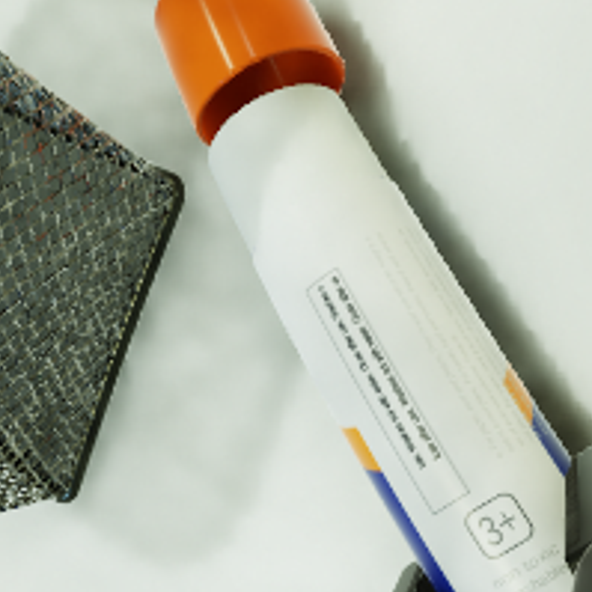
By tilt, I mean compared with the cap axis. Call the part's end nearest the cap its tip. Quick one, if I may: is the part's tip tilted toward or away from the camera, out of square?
Away
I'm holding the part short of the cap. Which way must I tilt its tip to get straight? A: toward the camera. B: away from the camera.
A
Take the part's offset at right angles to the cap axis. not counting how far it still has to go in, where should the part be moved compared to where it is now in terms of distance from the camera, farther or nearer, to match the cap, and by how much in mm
nearer, 2.3 mm
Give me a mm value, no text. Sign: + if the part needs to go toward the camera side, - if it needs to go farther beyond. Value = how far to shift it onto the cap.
2.3
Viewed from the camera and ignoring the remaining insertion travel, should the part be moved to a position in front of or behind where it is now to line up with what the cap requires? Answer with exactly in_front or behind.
in_front
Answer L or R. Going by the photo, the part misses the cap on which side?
L
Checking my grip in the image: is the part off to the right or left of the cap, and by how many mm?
Left, 1.8 mm
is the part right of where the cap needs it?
no
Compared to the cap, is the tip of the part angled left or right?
Left.
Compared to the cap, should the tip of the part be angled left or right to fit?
Right.
